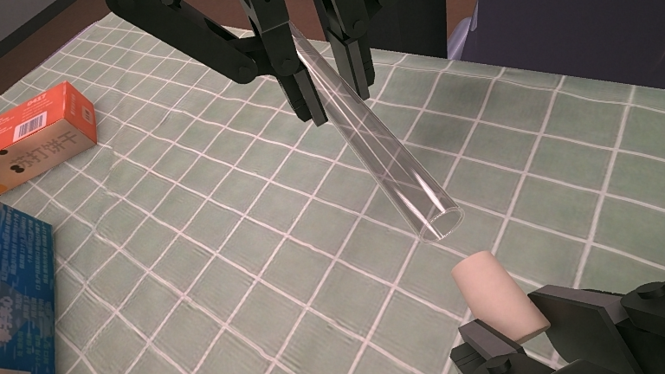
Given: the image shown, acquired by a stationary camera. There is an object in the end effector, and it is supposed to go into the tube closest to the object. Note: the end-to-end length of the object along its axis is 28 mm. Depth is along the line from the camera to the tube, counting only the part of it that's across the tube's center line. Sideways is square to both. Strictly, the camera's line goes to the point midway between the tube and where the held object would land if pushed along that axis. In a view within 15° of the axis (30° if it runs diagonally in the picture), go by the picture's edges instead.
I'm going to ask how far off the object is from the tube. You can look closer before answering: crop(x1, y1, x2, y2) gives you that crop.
crop(390, 190, 570, 370)
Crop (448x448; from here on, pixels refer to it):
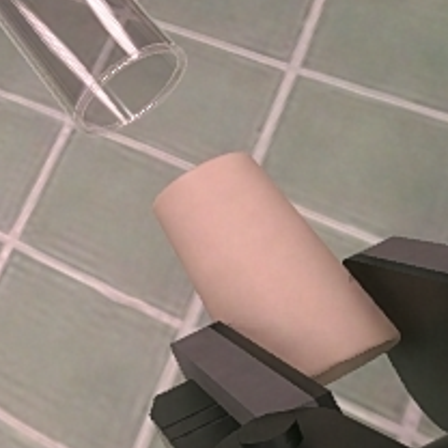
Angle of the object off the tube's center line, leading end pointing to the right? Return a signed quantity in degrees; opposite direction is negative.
5
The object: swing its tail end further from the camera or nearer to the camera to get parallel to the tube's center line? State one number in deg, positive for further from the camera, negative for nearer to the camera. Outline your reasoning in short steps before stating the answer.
Leading end at (199, 181)
20 mm back along its center line: (291, 316)
If it were straight, that would be at (303, 307)
The difference has a component of 0.9 px further from the camera
At about 1.5 px/mm, that's 0.9 / 1.5 = 0.6 mm
Its tail end leans asin(0.6 / 20) = 2° that way, so its leading end points nearer to the camera
Answer: -2
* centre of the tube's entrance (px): (133, 94)
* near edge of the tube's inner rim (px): (117, 75)
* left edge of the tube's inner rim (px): (87, 129)
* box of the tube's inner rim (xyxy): [84, 54, 181, 132]
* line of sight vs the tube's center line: 66°
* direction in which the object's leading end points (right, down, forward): [-0.36, -0.73, 0.58]
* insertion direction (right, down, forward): [-0.42, -0.66, 0.62]
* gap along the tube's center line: 16.3 mm
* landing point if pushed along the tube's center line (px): (129, 96)
